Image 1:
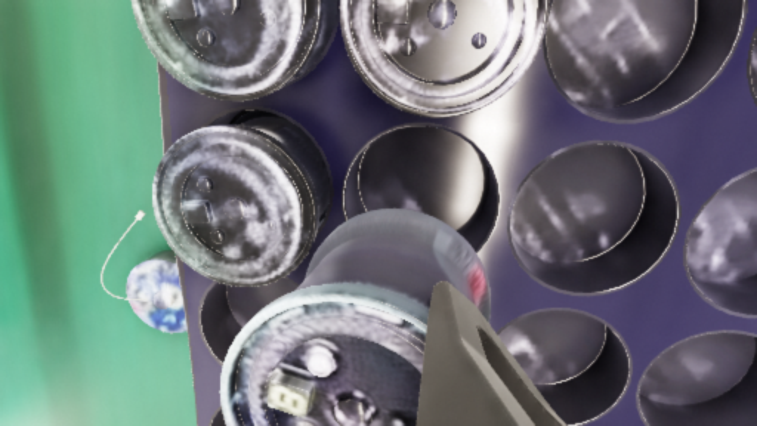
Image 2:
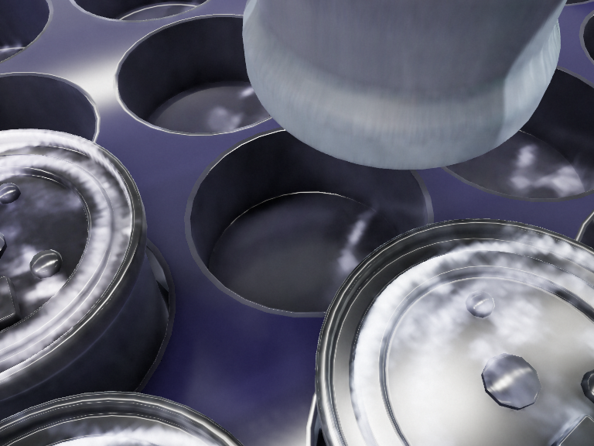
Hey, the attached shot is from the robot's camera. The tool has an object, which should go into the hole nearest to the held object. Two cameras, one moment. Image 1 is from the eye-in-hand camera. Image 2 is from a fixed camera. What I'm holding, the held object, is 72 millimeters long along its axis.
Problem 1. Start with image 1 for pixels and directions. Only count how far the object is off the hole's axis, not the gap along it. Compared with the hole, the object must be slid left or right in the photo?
Right
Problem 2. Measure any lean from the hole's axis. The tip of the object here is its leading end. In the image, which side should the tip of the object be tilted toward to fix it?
Left
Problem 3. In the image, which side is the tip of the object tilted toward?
Right
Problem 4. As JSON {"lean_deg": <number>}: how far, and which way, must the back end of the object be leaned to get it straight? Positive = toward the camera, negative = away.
{"lean_deg": -2}
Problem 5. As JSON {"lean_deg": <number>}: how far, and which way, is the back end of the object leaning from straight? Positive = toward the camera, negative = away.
{"lean_deg": 2}
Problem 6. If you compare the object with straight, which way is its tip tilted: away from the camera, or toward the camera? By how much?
Away from the camera, 2 degrees
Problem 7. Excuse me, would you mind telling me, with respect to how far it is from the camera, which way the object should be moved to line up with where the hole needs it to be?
Nearer the camera
